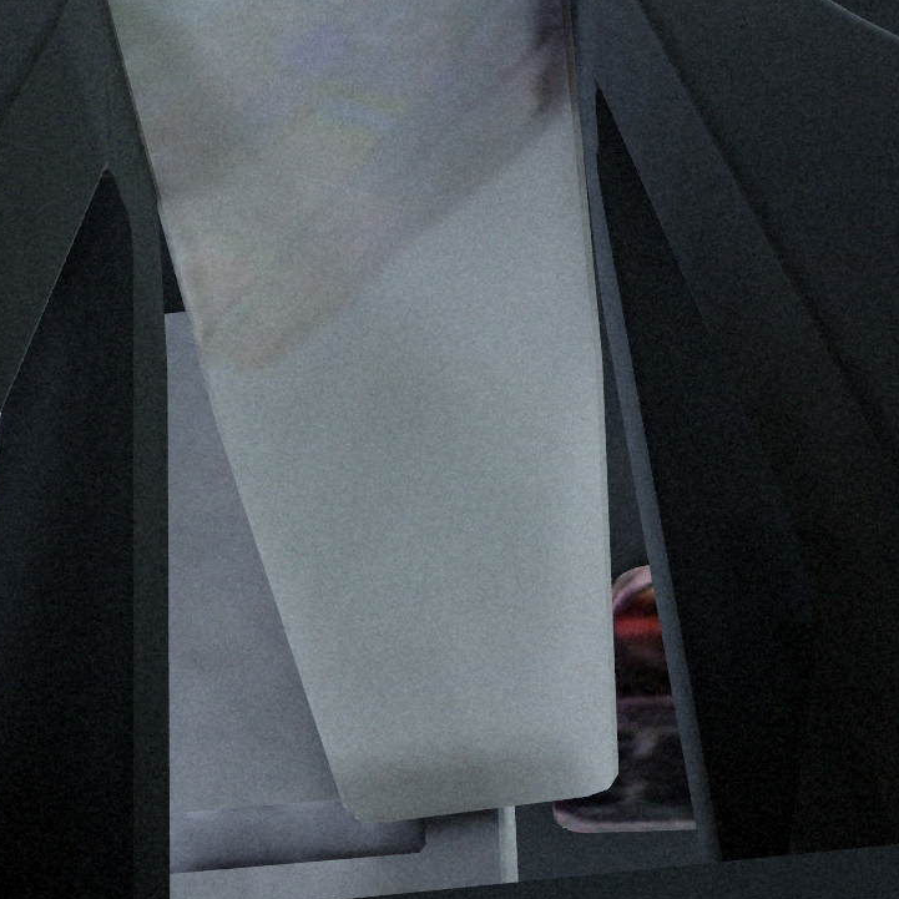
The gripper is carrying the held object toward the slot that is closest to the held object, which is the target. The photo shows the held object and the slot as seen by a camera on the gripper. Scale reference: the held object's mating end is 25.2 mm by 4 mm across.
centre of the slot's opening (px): (271,834)
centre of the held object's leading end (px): (476,797)
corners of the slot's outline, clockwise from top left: (122,817), (425,791), (425,852), (113,878)
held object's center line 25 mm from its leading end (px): (450,628)
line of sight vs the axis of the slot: 42 deg
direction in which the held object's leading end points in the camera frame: [0.09, 0.63, 0.77]
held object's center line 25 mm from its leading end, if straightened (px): (444,594)
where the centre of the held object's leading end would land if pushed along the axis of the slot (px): (478,807)
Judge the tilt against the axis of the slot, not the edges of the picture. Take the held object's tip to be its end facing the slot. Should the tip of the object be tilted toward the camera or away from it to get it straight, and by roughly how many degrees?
Toward the camera, 9°
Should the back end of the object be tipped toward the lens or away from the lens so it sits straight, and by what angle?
Away from the lens, 9°
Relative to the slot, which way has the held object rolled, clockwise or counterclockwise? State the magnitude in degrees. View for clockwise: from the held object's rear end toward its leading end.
2 deg counterclockwise
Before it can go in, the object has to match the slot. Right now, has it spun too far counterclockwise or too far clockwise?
counterclockwise
